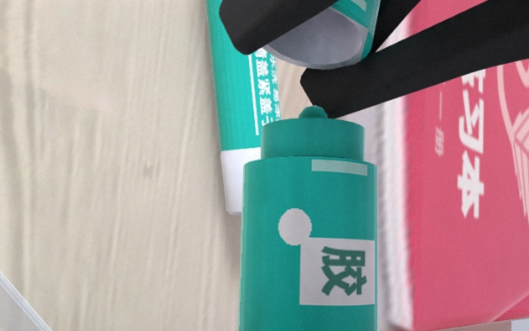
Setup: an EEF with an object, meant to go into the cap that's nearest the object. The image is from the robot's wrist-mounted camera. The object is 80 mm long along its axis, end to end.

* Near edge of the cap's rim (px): [315, 4]

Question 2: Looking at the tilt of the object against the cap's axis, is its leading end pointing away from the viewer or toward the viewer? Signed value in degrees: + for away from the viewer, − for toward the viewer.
-10

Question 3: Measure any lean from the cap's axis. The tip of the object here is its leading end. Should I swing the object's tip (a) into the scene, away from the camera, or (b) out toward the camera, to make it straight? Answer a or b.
a

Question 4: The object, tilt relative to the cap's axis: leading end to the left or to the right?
Left

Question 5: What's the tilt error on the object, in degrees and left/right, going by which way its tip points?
11° left
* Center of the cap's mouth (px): [309, 36]
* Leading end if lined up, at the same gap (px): [294, 102]
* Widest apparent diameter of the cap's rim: 104 px
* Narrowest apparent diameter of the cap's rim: 58 px

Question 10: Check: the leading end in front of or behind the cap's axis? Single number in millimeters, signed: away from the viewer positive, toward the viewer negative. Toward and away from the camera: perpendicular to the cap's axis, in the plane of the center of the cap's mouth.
-0.4
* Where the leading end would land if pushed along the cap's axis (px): [327, 38]
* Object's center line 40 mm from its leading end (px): [310, 320]

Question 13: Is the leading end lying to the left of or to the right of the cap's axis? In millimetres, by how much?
Right, 3.6 mm
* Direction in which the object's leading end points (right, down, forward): [0.02, -0.99, 0.16]
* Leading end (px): [312, 105]
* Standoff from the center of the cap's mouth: 15.2 mm
